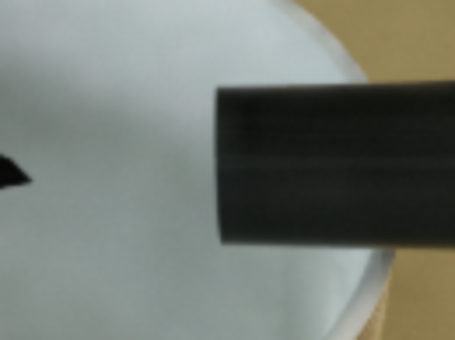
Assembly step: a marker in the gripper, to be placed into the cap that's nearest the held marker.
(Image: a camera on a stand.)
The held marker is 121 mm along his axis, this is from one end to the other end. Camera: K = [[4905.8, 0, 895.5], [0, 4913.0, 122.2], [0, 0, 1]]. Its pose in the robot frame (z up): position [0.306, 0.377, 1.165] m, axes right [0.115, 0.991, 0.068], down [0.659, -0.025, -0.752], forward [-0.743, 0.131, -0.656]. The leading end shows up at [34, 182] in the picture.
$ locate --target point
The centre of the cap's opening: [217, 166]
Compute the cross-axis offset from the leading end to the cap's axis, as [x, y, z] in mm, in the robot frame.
[3.3, -0.1, 4.7]
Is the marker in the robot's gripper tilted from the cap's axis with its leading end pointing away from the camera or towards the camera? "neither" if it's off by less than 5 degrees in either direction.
away
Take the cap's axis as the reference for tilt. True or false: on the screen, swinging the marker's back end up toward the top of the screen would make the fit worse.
True
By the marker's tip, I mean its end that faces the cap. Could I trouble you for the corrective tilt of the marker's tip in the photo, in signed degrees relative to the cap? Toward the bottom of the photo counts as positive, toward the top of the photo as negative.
-18°
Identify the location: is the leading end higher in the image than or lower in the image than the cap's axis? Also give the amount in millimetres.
lower, 1 mm
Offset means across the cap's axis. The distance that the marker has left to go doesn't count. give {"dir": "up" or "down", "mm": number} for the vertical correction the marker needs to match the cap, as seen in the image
{"dir": "up", "mm": 1}
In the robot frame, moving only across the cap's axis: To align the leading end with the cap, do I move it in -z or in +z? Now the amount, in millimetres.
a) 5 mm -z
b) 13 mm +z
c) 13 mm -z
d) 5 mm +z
d
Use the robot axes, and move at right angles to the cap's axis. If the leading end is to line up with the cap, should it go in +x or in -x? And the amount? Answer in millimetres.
+x, 3 mm
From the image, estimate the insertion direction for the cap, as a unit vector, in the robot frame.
[0.02, 1.00, 0.01]
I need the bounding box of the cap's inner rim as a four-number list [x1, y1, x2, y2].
[215, 96, 220, 235]
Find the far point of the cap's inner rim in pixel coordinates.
[219, 166]
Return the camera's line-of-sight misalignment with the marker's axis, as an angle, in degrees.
82 degrees
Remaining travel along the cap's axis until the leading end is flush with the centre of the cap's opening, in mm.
18 mm
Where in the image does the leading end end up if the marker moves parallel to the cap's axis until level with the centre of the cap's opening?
[219, 179]
